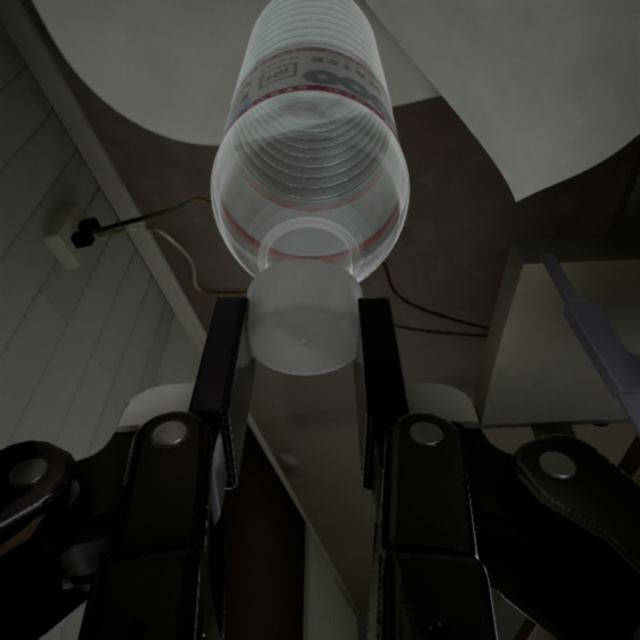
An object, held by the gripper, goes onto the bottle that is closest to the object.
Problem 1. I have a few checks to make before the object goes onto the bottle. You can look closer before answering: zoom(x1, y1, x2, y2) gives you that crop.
zoom(150, 120, 450, 420)
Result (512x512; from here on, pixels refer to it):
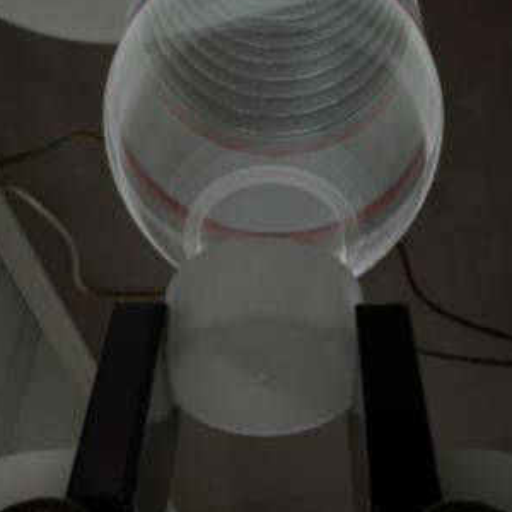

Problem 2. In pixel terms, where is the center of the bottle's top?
(271, 244)

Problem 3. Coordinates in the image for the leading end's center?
(264, 308)

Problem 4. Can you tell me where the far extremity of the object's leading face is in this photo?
(263, 369)

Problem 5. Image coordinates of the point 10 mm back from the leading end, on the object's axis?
(264, 364)

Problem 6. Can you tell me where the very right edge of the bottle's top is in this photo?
(359, 247)

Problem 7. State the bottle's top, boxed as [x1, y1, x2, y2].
[183, 169, 359, 310]

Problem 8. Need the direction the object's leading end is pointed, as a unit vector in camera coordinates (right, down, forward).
[-0.01, -0.77, 0.64]

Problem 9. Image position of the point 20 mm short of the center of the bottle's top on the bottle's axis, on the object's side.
(269, 327)

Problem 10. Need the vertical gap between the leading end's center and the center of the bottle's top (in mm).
24 mm

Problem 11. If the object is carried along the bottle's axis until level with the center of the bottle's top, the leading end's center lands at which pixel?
(267, 208)

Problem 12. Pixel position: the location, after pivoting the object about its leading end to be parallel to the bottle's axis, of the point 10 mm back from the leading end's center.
(263, 358)

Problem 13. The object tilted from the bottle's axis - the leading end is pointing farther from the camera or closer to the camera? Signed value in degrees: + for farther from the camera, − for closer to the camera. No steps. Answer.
-7

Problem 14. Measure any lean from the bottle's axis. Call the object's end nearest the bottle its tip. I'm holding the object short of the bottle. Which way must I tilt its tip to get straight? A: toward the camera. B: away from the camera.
B

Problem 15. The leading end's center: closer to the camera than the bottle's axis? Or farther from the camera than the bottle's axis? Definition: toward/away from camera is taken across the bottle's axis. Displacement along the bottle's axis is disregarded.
Closer

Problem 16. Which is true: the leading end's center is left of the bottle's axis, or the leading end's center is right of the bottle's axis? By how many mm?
Left, 1 mm
